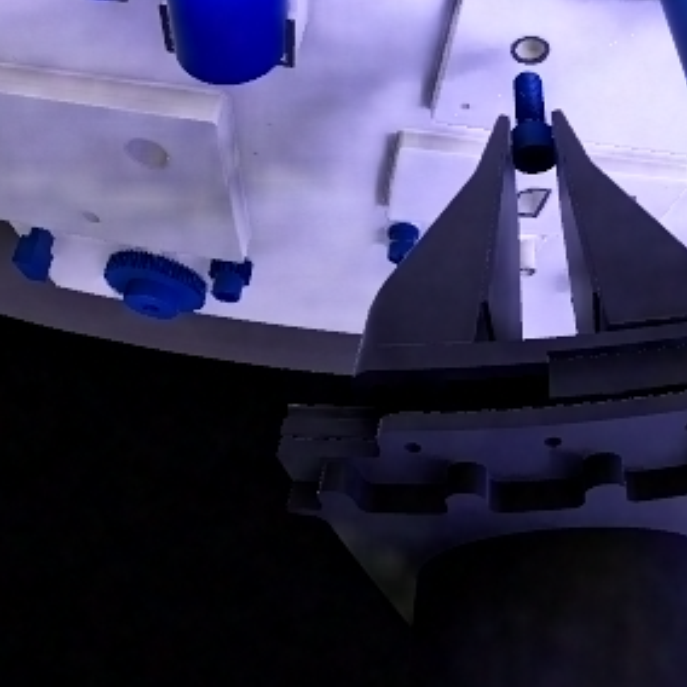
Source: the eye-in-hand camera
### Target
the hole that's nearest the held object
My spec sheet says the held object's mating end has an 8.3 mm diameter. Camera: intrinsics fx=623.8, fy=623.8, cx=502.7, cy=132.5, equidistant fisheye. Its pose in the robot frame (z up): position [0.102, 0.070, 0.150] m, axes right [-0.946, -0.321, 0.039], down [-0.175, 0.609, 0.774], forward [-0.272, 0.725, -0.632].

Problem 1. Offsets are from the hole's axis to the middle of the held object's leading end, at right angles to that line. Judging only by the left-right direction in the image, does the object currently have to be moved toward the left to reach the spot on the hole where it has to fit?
No
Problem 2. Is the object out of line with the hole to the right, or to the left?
left
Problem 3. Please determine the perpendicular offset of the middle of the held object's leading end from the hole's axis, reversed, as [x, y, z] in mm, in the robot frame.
[-1.4, -0.9, 0.0]
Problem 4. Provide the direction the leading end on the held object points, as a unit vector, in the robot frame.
[0.01, 0.01, -1.00]
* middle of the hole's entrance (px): (530, 50)
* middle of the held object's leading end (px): (527, 81)
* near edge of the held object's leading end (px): (526, 71)
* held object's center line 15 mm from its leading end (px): (531, 120)
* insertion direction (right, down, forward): [-0.04, -0.77, 0.63]
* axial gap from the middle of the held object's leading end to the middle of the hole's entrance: 12 mm
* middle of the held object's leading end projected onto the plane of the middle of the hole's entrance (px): (524, 51)
